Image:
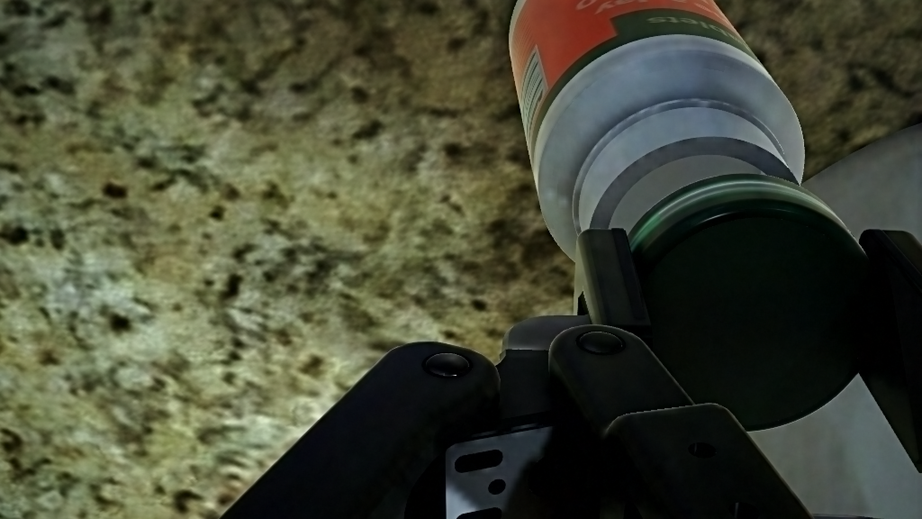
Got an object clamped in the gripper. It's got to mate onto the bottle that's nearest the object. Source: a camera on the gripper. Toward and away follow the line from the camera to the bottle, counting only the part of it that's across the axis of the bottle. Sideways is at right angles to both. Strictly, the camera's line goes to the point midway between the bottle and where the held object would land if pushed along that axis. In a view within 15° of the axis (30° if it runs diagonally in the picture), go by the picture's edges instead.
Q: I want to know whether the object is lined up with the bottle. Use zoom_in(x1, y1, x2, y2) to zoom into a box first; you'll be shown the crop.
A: zoom_in(522, 30, 922, 430)
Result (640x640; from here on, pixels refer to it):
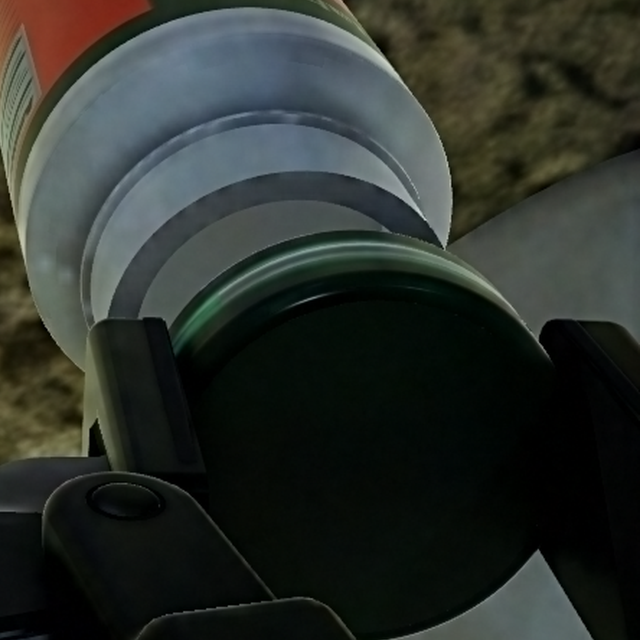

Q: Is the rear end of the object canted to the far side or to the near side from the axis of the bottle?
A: near side

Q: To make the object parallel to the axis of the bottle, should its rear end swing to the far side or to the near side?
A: far side

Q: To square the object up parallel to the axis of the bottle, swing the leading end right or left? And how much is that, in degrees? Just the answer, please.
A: 0°

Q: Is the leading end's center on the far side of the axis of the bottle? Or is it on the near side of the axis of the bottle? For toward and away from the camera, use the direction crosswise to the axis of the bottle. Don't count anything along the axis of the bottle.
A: far side
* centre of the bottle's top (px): (279, 330)
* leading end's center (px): (335, 411)
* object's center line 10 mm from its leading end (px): (355, 455)
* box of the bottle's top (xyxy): [104, 172, 457, 472]
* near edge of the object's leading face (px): (261, 247)
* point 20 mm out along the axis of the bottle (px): (326, 435)
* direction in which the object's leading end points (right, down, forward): [0.05, -0.40, 0.92]
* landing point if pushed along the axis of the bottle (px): (308, 353)
